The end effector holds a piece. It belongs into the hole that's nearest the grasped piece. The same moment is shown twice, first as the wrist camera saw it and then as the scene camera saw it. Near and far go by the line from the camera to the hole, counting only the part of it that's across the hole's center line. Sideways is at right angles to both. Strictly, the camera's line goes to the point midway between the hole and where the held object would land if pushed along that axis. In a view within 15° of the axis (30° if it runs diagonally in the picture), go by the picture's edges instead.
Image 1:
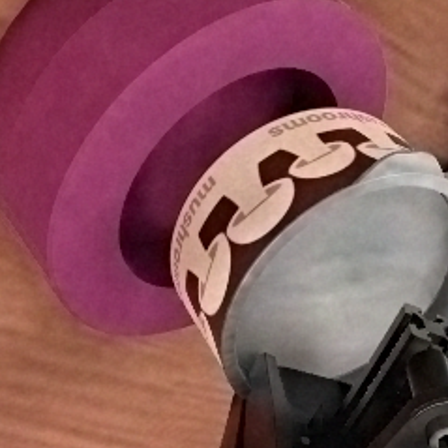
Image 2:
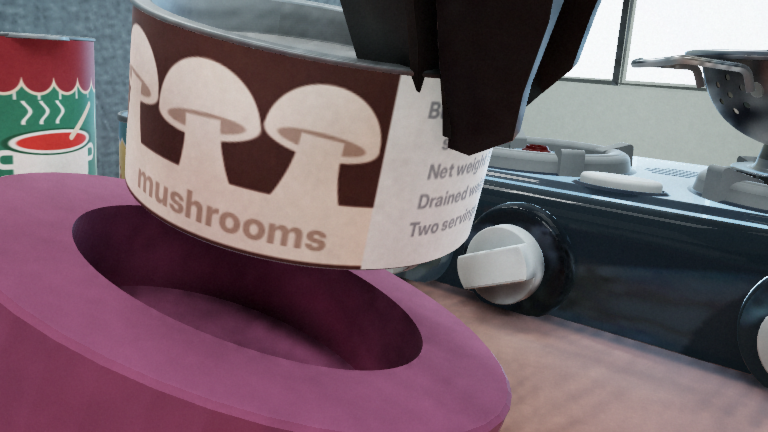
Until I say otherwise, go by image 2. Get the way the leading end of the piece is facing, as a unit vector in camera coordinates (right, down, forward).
[-0.18, 0.91, 0.37]

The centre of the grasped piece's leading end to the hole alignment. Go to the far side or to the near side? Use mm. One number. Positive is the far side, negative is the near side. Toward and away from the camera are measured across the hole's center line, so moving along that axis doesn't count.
-4.6

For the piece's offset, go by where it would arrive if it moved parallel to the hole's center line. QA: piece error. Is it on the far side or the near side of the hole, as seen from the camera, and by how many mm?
Far side, 4.6 mm

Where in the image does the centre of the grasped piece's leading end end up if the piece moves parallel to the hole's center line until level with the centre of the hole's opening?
(272, 273)

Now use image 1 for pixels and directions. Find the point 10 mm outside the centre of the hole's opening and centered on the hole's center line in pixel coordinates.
(260, 208)

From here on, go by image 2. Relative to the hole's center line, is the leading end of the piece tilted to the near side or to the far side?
Far side

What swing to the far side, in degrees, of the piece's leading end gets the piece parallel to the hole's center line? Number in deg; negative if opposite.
-12

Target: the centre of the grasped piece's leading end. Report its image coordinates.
(305, 190)

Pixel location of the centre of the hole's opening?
(259, 276)

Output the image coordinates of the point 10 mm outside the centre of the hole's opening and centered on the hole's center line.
(277, 228)

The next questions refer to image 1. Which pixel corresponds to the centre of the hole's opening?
(236, 184)

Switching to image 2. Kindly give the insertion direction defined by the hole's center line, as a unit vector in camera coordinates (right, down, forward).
[-0.38, 0.91, 0.16]

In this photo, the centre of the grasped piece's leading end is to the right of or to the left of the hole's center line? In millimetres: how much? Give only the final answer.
Right, 2.3 mm

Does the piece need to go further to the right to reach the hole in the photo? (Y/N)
N

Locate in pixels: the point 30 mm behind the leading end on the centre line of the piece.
(329, 34)

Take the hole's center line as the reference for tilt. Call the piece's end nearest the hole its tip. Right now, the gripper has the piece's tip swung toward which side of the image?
Right

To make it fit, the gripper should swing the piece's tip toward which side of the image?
Left

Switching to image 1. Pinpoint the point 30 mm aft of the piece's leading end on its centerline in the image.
(360, 299)

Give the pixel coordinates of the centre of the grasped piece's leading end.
(296, 226)

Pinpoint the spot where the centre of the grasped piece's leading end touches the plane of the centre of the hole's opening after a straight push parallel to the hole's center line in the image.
(250, 182)
